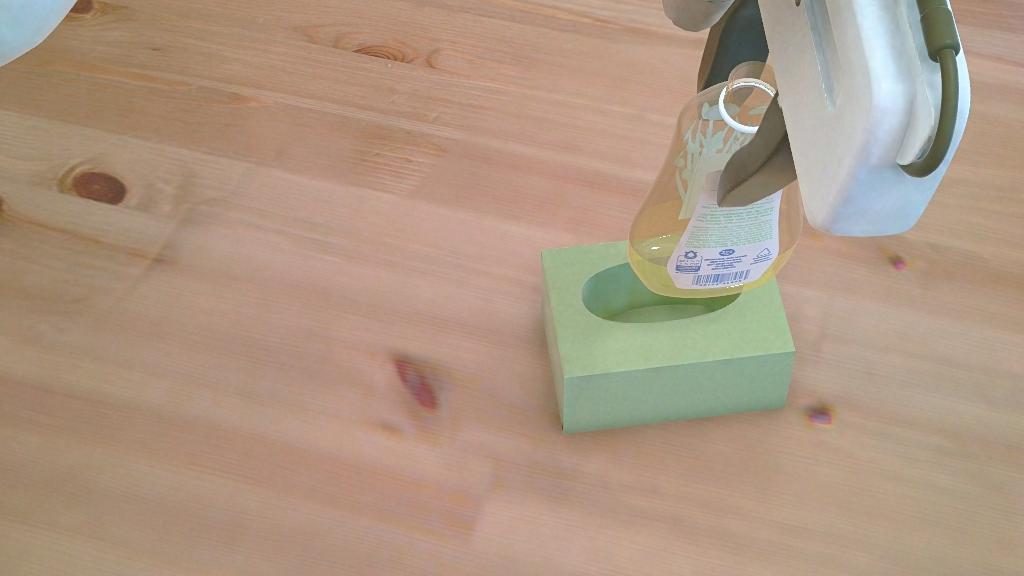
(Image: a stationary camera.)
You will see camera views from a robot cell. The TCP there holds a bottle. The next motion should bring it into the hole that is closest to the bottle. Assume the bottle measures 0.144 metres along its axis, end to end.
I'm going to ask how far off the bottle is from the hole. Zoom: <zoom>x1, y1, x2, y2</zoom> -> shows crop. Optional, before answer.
<zoom>380, 0, 930, 550</zoom>
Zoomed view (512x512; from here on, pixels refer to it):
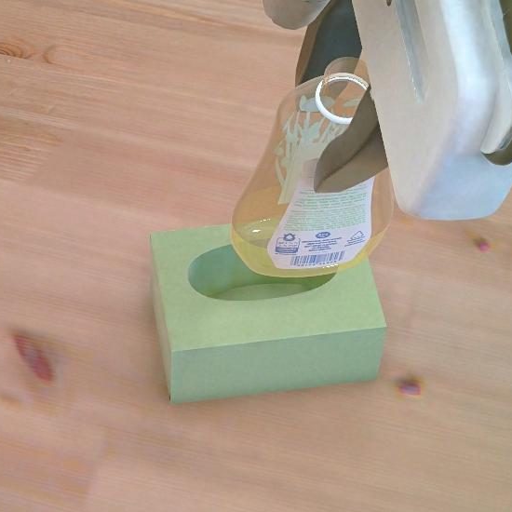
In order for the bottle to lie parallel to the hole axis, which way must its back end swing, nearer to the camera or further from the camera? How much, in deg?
8 degrees further
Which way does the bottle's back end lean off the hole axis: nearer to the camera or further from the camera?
nearer
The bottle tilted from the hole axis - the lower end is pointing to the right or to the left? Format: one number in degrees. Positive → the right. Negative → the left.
-4
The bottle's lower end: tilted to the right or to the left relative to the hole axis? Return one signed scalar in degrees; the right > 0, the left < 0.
-4
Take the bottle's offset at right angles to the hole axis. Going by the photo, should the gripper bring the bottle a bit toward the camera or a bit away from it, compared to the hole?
A bit away from the camera, 13.7 mm.
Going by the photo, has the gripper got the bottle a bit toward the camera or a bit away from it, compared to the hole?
A bit toward the camera, 13.7 mm.
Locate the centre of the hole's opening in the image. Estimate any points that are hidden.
(263,268)
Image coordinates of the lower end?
(303,244)
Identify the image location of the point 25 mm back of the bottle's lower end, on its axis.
(310,219)
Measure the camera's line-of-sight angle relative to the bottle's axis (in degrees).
30
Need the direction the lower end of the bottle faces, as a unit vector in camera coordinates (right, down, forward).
[-0.04, 0.48, 0.88]
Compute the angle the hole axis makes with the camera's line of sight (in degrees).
37
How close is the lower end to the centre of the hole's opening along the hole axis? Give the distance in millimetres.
40.4 mm
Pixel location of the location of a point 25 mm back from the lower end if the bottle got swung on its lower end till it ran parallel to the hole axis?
(307,212)
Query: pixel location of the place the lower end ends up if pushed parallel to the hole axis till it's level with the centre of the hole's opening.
(298,293)
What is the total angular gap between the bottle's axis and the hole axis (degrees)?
9
